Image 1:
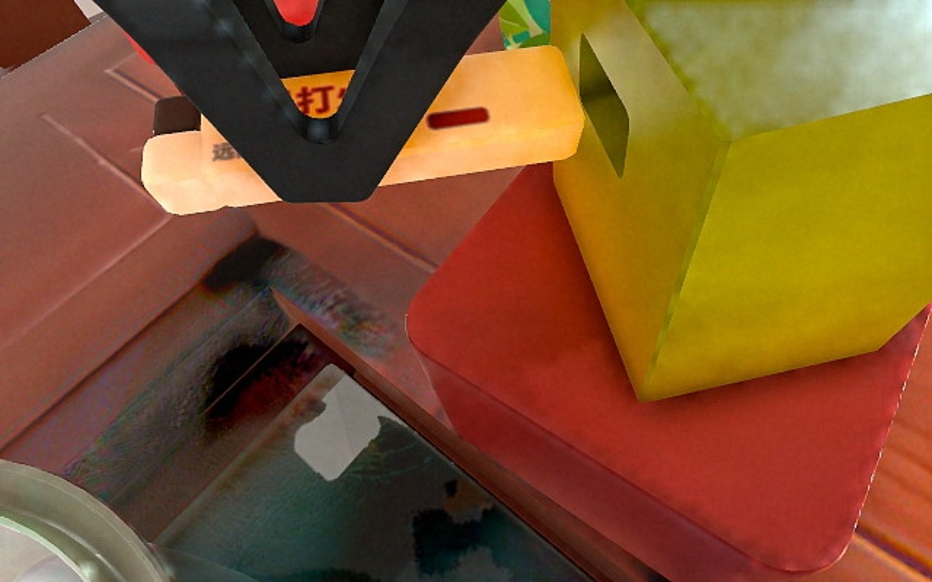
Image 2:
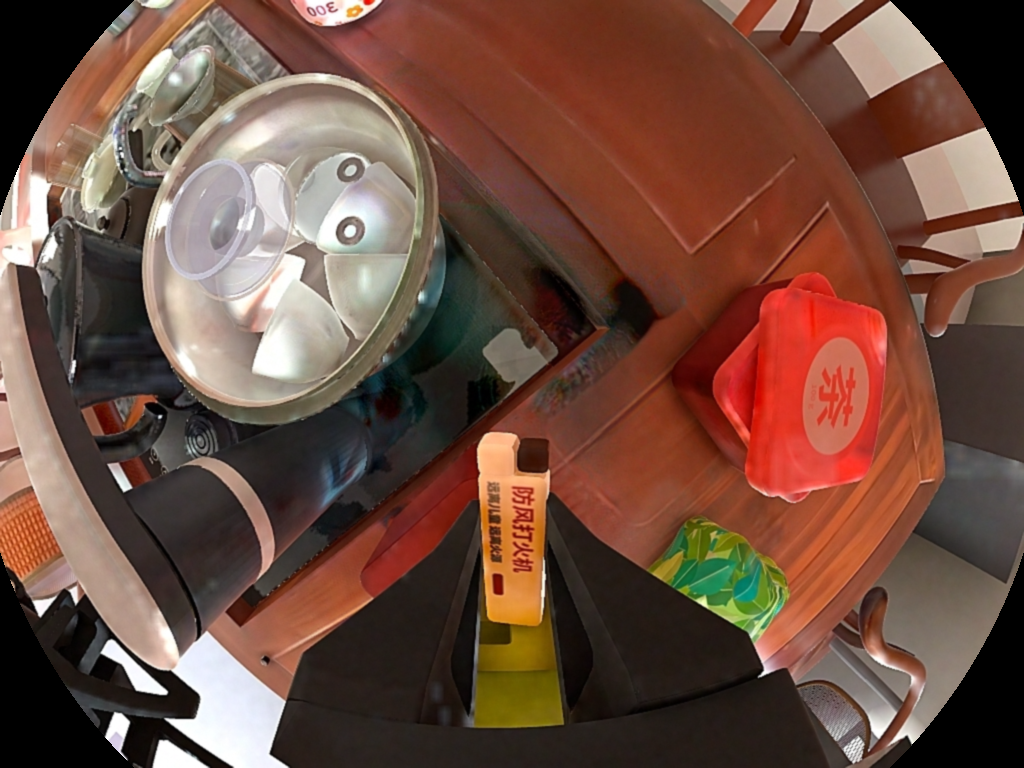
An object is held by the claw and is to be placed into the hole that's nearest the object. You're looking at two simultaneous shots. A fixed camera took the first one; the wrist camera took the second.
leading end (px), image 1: x=570, y=100
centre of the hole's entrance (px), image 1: x=601, y=105
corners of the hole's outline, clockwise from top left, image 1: x=580, y=28, x=630, y=117, x=621, y=184, x=578, y=96
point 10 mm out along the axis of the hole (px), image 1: x=537, y=120
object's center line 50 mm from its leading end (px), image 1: x=290, y=138
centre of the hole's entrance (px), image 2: x=479, y=632
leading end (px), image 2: x=515, y=616
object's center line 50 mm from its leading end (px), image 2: x=514, y=507
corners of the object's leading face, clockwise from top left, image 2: x=493, y=604, x=542, y=609, x=539, y=628, x=487, y=622
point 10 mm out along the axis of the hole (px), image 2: x=478, y=612
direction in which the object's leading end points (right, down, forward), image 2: [0.01, 0.97, 0.24]
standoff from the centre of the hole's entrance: 1.1 mm
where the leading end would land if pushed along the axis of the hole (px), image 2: x=515, y=618
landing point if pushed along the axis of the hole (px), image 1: x=575, y=98

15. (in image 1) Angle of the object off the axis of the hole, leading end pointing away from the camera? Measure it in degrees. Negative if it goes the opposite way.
+5

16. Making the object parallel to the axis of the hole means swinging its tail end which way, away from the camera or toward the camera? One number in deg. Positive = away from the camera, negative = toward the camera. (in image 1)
+5

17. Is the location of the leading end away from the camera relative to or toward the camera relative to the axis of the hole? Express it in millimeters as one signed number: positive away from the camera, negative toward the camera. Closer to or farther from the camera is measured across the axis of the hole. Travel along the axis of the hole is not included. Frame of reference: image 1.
+14.9

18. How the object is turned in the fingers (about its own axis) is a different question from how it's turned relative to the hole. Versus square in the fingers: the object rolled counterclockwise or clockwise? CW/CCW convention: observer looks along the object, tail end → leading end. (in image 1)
clockwise

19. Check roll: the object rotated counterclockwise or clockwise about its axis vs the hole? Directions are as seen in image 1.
clockwise

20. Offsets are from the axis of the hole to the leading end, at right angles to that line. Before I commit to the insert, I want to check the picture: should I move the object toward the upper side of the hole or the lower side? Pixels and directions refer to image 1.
Move it toward the lower side in the picture.

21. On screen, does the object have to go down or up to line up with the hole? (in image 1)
Down

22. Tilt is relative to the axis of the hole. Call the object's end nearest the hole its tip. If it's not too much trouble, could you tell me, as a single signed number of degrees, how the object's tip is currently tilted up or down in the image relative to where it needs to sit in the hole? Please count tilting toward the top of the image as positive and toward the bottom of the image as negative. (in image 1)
-5°
